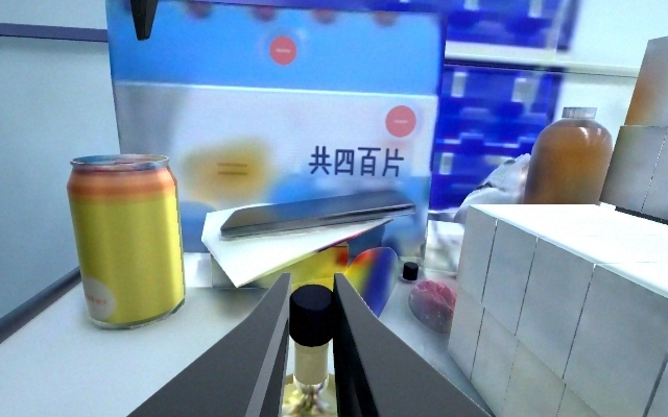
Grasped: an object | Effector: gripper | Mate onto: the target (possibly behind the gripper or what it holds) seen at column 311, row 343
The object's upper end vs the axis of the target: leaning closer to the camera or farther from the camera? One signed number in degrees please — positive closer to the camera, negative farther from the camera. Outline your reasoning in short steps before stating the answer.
Lower end at (312, 331)
10 mm back along its center line: (312, 306)
If it were straight, that would be at (312, 304)
The difference has a component of 1.8 px closer to the camera
At about 1.67 px/mm, that's 1.8 / 1.67 = 1.1 mm
Its upper end leans asin(1.1 / 10) = 6° that way, so its lower end points farther from the camera
Answer: 6

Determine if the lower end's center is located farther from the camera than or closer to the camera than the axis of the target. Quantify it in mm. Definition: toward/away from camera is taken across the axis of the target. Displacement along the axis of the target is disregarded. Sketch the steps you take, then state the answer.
Lower end at (312, 331), target at (311, 343)
Gap along the axis ≈ 5.1 mm
Pushed straight on, it lands at (311, 344)
Its miss has a component of 1.4 px closer to the camera
Scale that way ≈ 1.92 px/mm
Offset = 1.4 / 1.92 = 0.7 mm
Answer: closer, 0.7 mm

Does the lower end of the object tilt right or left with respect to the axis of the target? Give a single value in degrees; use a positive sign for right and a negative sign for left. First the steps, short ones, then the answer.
Lower end at (312, 331)
10 mm back along its center line: (312, 306)
If it were straight, that would be at (312, 304)
The difference has a component of 0.1 px right
At about 3.12 px/mm, that's 0.1 / 3.12 = 0.0 mm
Its upper end leans asin(0.0 / 10) = 0° that way
Answer: 0
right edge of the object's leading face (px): (335, 331)
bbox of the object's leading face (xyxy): [289, 316, 335, 348]
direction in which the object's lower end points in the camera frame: [-0.05, 0.93, 0.36]
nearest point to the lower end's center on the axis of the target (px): (312, 330)
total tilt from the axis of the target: 6 degrees
